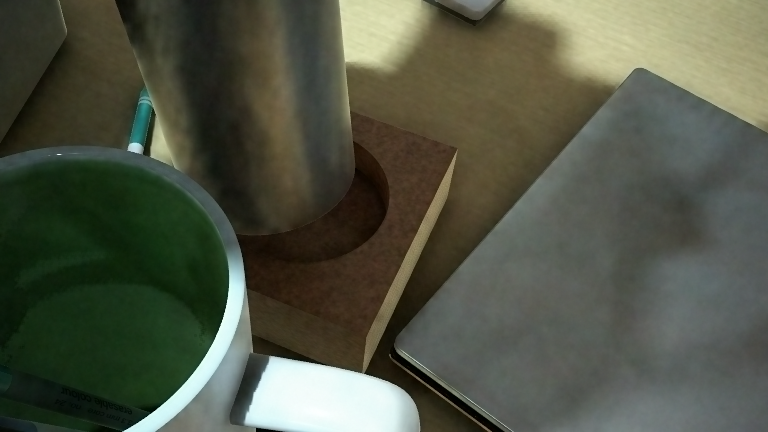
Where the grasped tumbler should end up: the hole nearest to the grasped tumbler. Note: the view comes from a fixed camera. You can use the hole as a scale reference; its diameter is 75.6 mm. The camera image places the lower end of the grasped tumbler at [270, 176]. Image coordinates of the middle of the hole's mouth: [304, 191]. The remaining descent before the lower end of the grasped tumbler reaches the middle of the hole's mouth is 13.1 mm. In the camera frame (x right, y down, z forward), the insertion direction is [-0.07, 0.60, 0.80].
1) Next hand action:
Swing the grasped tumbler's rear end 7° right and 9° closer to the camera, pivoting on its bottom. Shift the grasped tumbler 14 mm right and 2 mm farther from the camera. Then push it straight in.
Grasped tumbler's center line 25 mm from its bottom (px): [260, 130]
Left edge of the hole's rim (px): [217, 194]
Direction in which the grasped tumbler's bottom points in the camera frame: [0.07, 0.71, 0.70]
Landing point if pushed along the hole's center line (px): [271, 195]
